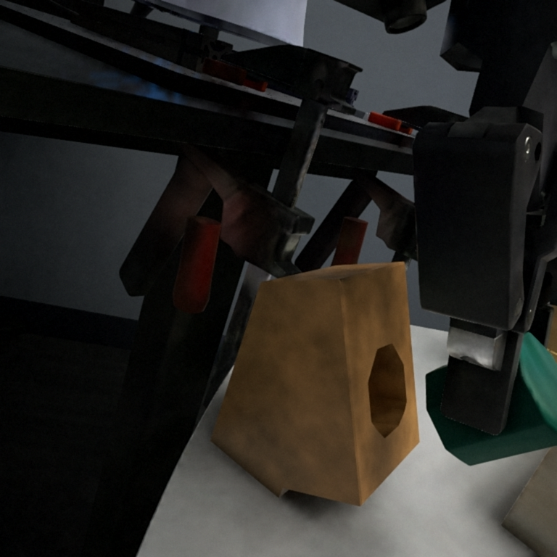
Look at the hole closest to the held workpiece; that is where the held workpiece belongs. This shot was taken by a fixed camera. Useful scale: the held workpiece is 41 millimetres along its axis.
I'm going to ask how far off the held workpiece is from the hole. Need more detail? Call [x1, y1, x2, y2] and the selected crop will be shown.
[237, 237, 557, 557]
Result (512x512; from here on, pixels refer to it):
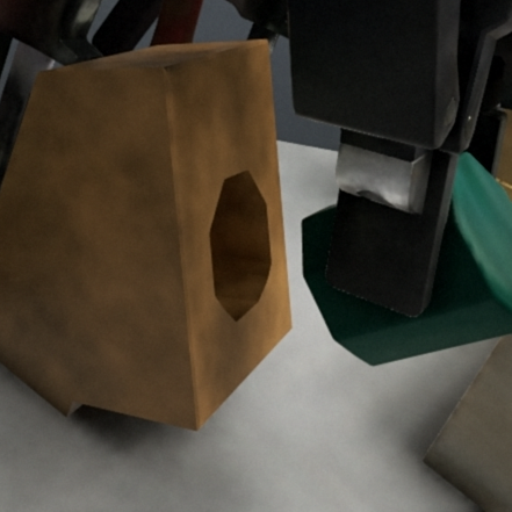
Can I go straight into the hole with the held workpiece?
No. Swing the held workpiece's tail end 21° toward the bottom of the picture and 13° away from the viewer, pivoting on its leading end. Shift the held workpiece 7.6 mm toward the top of the picture. Then slide it straight in.
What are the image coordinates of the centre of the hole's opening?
(243, 243)
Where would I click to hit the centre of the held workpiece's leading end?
(346, 283)
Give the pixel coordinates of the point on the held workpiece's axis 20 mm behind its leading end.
(417, 261)
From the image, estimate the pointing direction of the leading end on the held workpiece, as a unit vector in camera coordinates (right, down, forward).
[-0.66, 0.43, 0.62]
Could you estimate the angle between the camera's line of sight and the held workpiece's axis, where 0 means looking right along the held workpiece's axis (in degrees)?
62
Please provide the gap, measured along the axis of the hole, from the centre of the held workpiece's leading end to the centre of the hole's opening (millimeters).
28.9
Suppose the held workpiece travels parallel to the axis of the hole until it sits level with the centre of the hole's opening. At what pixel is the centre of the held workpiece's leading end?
(241, 271)
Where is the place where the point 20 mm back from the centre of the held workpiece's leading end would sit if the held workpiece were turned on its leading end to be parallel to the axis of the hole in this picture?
(429, 292)
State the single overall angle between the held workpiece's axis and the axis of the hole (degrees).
25
